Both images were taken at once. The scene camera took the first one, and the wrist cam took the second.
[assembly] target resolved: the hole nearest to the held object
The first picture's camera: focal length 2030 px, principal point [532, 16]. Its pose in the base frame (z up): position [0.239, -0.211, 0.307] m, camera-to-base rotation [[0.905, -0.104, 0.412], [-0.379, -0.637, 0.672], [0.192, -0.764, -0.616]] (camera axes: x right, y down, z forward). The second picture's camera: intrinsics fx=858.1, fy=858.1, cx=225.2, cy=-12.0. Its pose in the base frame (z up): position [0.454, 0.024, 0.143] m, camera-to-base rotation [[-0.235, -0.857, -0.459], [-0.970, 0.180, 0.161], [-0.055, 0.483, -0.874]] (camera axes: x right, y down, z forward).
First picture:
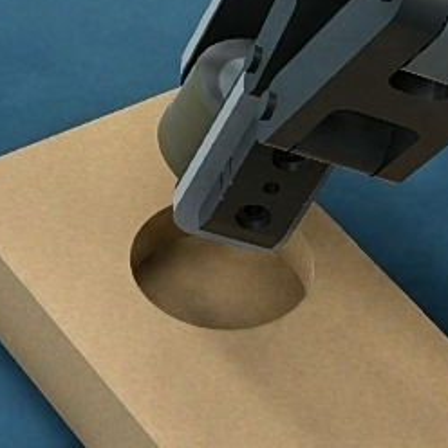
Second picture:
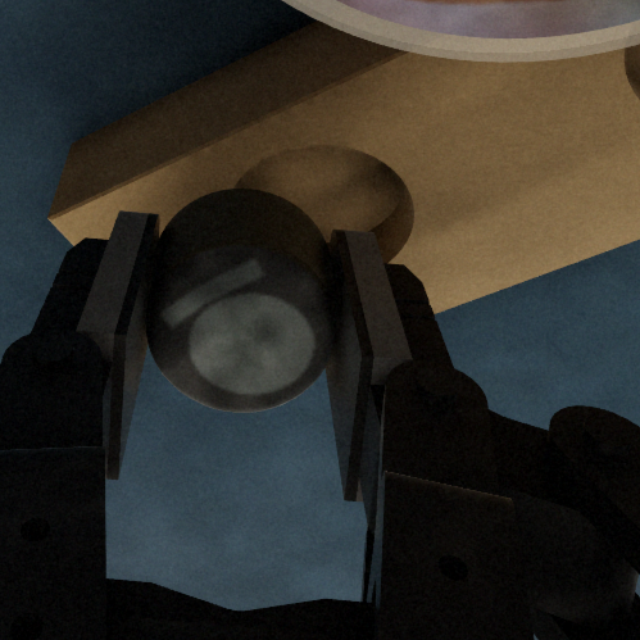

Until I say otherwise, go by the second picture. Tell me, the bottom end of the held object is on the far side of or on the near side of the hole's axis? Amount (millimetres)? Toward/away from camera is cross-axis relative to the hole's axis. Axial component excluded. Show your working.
The second picture: leading end at [242, 270], hole at [319, 218]
The first picture: leading end at [233, 155], hole at [223, 260]
Let g be the gap along the axis, d the offset away from the second picture's camera, and s the offset to the right in the second picture
s ≈ -13.9 mm
In the second picture it looks 8.4 mm out along the axis: 0.69 g + 0.72 d + 0.04 s = 8.4
In the first picture it looks -0.9 mm across the axis (right is positive): -0.98 d + 0.18 s = -0.9
Solving: g = 14.7 mm, d = -1.6 mm
=> 1.6 mm to the near side
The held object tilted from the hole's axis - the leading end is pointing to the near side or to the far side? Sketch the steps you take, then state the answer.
Leading end at [242, 270]
10 mm back along its center line: [240, 303]
If it were straight, that would be at [239, 318]
The difference has a component of 12.5 px to the near side
At about 4.31 px/mm, that's 12.5 / 4.31 = 2.9 mm
Its rear end leans asin(2.9 / 10) = 17° that way, so its leading end points to the far side
=> far side
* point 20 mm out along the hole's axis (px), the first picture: [233, 186]
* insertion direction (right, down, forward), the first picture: [-0.19, 0.76, 0.62]
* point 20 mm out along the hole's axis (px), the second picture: [324, 304]
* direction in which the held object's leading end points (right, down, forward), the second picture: [0.04, -0.21, 0.98]
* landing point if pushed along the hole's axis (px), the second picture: [245, 210]
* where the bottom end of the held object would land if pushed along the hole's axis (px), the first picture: [225, 208]
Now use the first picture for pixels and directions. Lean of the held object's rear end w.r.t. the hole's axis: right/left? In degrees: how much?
17 deg right
